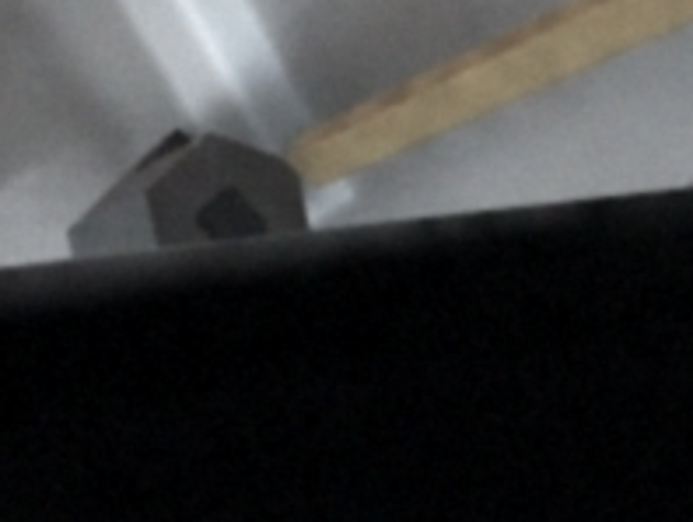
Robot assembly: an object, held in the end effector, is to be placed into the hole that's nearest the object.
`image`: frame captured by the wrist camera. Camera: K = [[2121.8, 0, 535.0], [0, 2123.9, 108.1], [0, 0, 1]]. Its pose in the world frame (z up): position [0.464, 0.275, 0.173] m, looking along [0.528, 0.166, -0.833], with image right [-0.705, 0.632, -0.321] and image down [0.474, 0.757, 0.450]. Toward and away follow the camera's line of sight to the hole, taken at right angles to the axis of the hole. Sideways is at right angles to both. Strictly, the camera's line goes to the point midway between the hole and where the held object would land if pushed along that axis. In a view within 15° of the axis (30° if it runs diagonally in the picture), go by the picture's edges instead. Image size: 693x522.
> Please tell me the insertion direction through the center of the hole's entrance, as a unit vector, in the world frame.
[0.87, 0.00, -0.50]
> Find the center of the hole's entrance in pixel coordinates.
(231, 222)
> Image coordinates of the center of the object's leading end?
(312, 160)
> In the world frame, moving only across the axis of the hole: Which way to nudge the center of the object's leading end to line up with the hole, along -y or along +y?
-y
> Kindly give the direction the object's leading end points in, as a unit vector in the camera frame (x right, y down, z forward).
[-0.57, 0.25, 0.78]
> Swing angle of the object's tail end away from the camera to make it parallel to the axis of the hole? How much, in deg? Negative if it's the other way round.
-9
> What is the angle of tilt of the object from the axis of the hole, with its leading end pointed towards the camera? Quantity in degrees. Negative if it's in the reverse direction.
9
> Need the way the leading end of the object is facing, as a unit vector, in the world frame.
[0.93, -0.04, -0.36]
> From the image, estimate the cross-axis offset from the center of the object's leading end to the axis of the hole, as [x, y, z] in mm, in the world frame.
[4.5, -0.7, 7.9]
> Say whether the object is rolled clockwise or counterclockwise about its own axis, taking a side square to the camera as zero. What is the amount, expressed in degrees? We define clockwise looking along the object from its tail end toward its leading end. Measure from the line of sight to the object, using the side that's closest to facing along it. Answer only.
Counterclockwise, 25 degrees
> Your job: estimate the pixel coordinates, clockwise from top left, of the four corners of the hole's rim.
(192, 217), (230, 181), (271, 227), (233, 264)
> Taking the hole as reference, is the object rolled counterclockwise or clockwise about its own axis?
Counterclockwise
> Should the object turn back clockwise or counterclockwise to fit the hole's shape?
clockwise
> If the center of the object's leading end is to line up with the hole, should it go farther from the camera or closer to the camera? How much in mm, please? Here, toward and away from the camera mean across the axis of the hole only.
Closer, 8.9 mm
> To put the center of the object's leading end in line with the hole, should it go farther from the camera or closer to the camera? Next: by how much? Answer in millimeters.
Closer, 8.9 mm
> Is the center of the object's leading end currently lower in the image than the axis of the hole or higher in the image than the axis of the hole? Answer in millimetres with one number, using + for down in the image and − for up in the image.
-2.2
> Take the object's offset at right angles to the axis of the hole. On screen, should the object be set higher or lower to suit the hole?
lower
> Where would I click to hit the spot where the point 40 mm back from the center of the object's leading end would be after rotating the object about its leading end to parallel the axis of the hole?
(505, 71)
